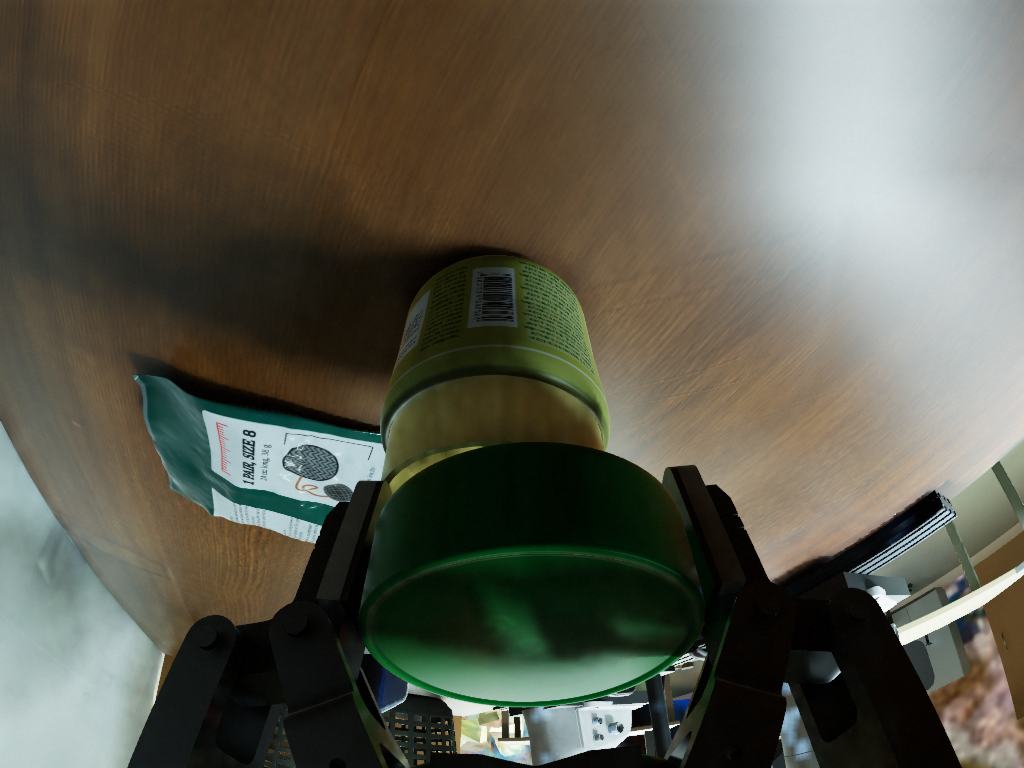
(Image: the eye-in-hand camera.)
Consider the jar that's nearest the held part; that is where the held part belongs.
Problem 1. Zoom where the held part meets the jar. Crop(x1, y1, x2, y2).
crop(380, 238, 910, 768)
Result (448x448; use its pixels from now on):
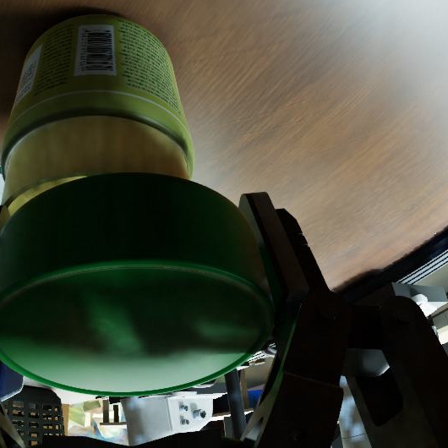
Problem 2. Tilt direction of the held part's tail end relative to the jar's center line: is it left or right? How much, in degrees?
left, 1°
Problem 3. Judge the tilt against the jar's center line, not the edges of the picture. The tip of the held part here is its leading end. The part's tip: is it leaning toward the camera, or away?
away
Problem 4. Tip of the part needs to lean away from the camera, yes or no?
No
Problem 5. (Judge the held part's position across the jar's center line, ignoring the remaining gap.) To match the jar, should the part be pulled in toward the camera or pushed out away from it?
Pushed out
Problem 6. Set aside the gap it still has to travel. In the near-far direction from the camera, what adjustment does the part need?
Move it farther from the camera.
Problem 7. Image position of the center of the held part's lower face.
(126, 273)
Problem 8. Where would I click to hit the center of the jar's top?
(97, 232)
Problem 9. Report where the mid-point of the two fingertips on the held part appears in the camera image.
(125, 222)
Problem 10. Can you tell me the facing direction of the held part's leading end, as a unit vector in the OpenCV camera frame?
[0.00, -0.52, 0.85]
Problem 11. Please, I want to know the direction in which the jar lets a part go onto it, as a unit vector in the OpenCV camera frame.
[-0.02, -0.70, 0.71]
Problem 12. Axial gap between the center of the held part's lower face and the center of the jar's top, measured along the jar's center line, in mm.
19.5 mm
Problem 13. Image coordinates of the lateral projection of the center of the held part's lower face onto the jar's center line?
(97, 290)
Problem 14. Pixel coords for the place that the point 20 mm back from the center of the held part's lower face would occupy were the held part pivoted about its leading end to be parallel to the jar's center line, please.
(129, 346)
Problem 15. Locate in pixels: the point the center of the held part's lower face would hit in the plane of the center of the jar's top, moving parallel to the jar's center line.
(123, 211)
